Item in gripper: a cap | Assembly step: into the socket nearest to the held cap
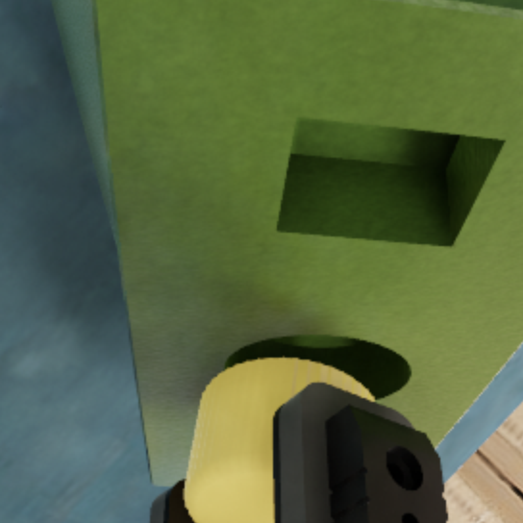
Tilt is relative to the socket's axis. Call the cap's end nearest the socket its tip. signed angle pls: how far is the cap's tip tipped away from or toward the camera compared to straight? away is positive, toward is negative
+17.1°

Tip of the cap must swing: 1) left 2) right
1

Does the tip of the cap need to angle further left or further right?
Further left

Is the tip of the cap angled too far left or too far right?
Too far right

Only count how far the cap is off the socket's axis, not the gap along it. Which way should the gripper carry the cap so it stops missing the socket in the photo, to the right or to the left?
It should carry it to the right.

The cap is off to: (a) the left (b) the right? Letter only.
a

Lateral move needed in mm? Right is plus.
4.3 mm

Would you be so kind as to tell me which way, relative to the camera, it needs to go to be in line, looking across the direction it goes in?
Toward the camera

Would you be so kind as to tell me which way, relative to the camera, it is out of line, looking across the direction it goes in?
Away from the camera
